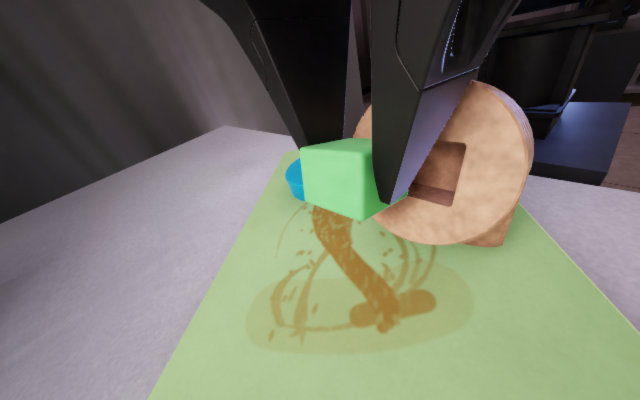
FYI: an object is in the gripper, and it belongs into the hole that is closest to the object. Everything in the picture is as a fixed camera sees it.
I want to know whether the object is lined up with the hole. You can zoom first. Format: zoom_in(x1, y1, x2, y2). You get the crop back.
zoom_in(210, 30, 490, 310)
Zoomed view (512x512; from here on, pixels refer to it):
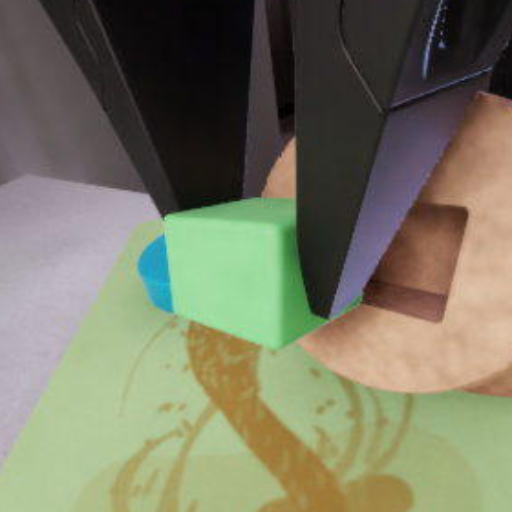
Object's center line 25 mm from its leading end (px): [221, 275]
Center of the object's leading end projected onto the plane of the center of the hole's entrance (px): [310, 245]
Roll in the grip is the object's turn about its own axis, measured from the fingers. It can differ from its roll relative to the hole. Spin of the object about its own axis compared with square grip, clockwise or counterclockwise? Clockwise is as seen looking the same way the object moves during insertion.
Counterclockwise
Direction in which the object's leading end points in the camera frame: [0.74, -0.29, 0.60]
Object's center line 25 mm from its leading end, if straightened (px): [227, 274]
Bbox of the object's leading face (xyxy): [256, 196, 372, 305]
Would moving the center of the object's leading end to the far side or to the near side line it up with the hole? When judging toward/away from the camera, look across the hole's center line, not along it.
Near side
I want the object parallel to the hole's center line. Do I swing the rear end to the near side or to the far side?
Near side
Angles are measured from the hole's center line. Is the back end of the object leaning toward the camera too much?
No
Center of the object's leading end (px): [306, 247]
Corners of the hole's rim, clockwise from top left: [314, 192], [470, 206], [441, 325], [305, 288]
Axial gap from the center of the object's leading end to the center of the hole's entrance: 1.7 mm
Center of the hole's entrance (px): [374, 254]
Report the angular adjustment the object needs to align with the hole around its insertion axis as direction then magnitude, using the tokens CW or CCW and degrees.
CW 4
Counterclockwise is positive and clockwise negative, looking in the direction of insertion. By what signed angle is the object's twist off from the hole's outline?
+4°
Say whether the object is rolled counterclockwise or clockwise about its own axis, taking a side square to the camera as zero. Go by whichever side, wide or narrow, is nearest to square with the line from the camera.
Clockwise
